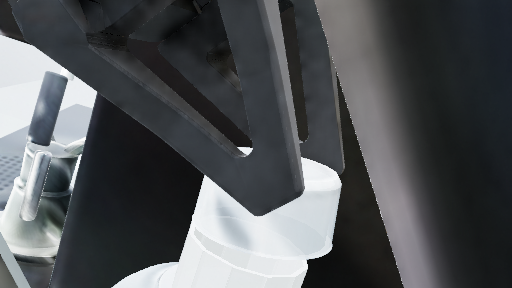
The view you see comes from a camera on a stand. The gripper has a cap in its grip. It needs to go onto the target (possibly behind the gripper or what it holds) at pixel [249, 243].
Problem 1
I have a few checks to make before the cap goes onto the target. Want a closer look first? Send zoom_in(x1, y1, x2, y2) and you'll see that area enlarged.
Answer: zoom_in(130, 48, 370, 288)
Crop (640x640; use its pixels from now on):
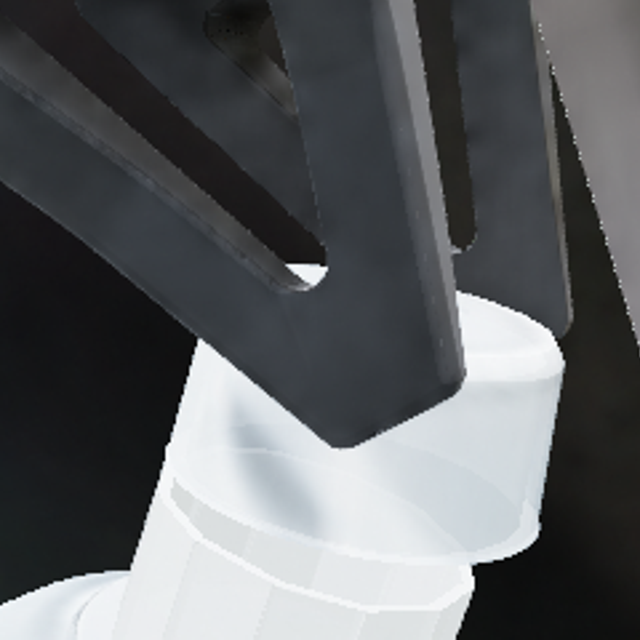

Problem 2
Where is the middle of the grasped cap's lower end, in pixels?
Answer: [353, 482]

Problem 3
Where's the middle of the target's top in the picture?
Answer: [317, 521]

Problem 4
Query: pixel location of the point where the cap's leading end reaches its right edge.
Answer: [542, 524]

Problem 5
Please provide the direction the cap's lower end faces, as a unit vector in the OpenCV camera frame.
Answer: [-0.19, 0.97, 0.17]

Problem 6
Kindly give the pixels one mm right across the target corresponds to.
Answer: 9.2

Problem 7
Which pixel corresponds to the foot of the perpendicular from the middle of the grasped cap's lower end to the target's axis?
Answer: [328, 491]

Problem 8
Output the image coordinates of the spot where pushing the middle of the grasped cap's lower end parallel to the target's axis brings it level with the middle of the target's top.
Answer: [343, 512]

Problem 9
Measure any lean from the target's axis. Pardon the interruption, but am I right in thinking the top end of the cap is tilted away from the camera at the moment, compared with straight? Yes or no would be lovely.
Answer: Yes

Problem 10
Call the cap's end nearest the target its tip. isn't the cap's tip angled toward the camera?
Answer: yes

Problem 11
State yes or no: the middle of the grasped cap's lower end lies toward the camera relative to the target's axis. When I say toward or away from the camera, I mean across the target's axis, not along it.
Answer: no

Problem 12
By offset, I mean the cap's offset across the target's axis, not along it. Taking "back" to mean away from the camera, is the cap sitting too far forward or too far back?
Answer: too far back

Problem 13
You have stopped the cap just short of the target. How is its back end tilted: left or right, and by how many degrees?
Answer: Left, 8°

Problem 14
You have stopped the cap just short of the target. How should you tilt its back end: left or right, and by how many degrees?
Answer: Right, 8°
